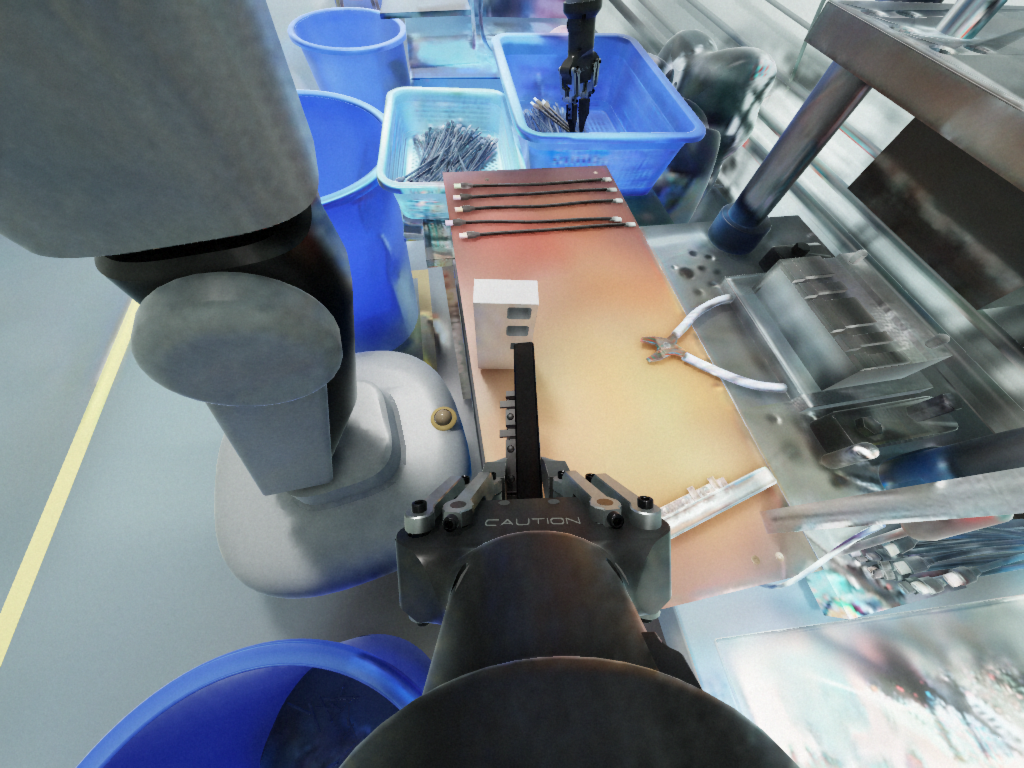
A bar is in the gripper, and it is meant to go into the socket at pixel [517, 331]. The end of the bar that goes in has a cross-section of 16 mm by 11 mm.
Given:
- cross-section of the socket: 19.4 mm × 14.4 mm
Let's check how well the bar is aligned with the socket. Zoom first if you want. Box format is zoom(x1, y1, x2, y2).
zoom(480, 300, 600, 420)
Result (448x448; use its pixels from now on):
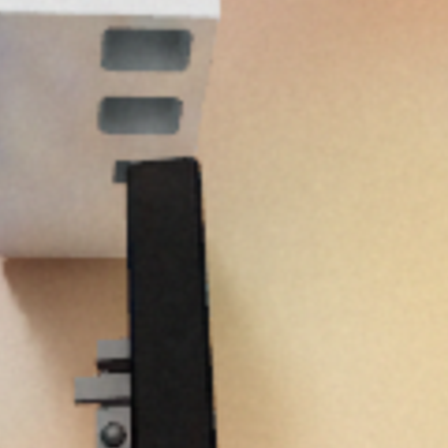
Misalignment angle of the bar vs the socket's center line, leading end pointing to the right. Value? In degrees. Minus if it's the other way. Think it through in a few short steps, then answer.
Leading end at (164, 170)
50 mm back along its center line: (172, 372)
If it were straight, that would be at (171, 378)
The difference has a component of 1.1 px to the right
At about 5.08 px/mm, that's 1.1 / 5.08 = 0.2 mm
Its rear end leans asin(0.2 / 50) = 0° that way
=> 0
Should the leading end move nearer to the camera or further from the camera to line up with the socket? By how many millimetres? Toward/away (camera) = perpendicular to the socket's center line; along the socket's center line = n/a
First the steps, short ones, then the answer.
Leading end at (164, 170), socket at (139, 116)
Gap along the axis ≈ 23.1 mm
Pushed straight in, it lands at (161, 86)
Its miss has a component of 29.3 px nearer to the camera
Scale that way ≈ 2.71 px/mm
Offset = 29.3 / 2.71 = 10.8 mm
=> 10.8 mm further
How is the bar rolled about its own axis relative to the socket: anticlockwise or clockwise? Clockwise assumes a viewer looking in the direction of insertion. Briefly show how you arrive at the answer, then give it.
Across its leading end, its midline runs from (129, 173) to (199, 167)
Matched to the socket, that would run from (129, 169) to (198, 170)
So it's rolled about 10° anticlockwise
=> anticlockwise
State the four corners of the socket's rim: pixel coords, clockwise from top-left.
(99, 95), (183, 97), (178, 135), (97, 133)
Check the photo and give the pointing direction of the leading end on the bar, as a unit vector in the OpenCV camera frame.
[-0.01, -0.85, 0.52]
